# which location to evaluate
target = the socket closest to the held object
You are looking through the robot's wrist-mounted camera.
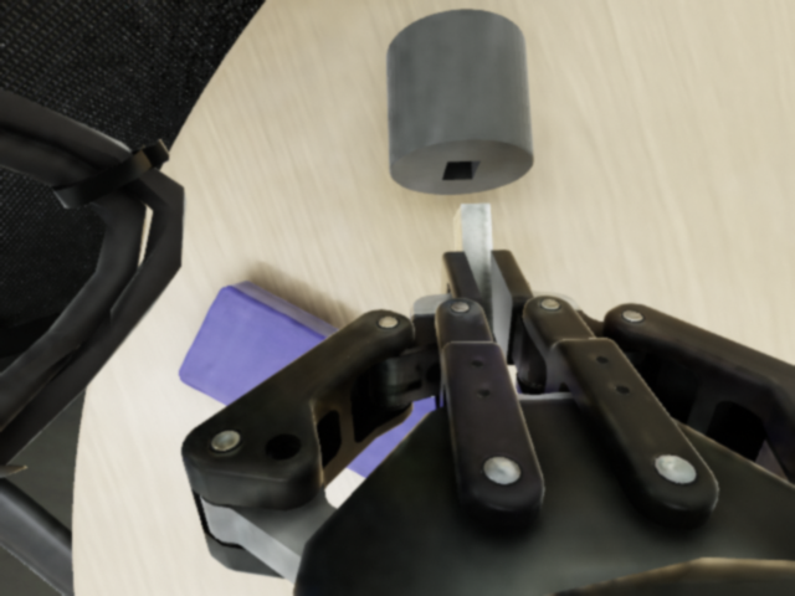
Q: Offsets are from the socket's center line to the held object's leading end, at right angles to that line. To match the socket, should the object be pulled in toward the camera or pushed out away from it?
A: Pushed out
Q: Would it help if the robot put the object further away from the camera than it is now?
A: Yes
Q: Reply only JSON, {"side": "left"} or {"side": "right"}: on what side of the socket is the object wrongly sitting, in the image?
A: {"side": "right"}
